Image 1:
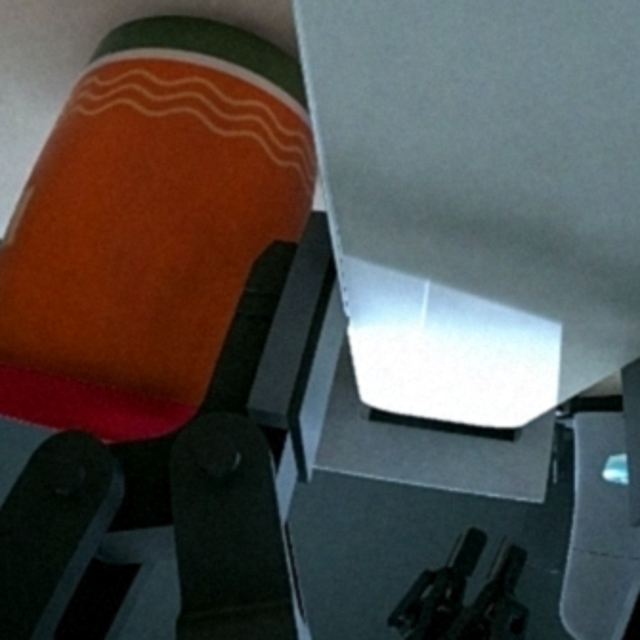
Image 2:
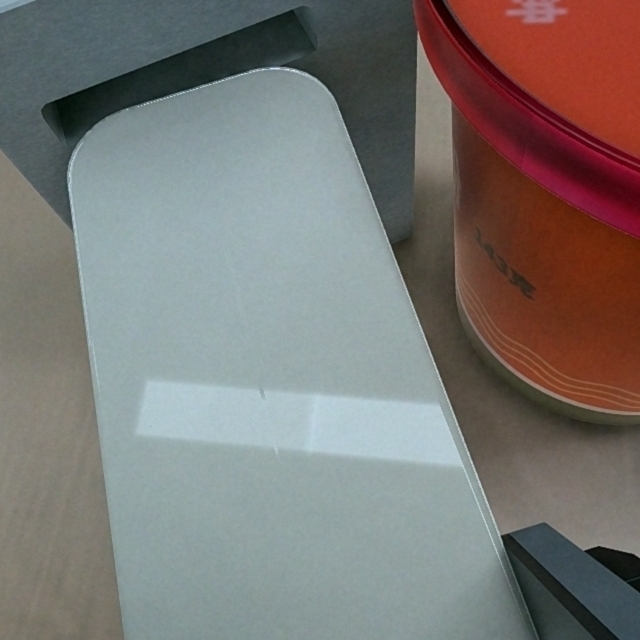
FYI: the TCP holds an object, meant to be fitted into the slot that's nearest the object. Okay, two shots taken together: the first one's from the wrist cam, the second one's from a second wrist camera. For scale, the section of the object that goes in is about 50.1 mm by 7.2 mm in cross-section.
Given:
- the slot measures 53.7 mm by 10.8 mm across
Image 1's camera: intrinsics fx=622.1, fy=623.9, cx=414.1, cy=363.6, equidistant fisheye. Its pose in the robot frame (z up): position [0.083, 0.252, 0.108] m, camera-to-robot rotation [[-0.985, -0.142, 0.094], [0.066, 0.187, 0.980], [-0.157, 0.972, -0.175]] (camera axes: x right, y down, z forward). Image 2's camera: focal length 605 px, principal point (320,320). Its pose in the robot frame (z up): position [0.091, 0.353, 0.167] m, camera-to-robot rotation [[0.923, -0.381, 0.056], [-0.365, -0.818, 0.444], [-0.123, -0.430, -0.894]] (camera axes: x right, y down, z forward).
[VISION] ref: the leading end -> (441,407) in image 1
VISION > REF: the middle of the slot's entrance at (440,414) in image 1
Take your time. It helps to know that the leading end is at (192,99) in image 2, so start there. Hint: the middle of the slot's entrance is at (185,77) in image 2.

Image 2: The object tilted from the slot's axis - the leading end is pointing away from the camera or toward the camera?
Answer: Toward
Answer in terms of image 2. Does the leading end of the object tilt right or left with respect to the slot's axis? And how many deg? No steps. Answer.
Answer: Right, 6 degrees
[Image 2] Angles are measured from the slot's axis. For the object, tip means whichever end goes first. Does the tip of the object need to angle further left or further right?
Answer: Further left
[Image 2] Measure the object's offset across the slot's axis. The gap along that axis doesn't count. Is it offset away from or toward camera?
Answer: Away
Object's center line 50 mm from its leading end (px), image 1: (461,376)
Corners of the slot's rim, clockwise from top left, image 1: (361,386), (524,409), (520,443), (356,418)
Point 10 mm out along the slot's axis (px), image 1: (439,411)
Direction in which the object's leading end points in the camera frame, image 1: [-0.05, 0.22, 0.97]
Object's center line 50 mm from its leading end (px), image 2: (250,332)
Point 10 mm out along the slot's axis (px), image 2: (199,112)
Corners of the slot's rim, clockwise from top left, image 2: (35,107), (311,2), (318,50), (65,148)
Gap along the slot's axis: 4 mm
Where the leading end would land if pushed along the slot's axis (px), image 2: (186,85)
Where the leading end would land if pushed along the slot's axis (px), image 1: (441,409)
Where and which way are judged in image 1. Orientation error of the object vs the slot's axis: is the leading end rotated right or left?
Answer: Left
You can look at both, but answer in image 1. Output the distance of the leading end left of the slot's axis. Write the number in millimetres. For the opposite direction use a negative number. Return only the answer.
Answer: -1
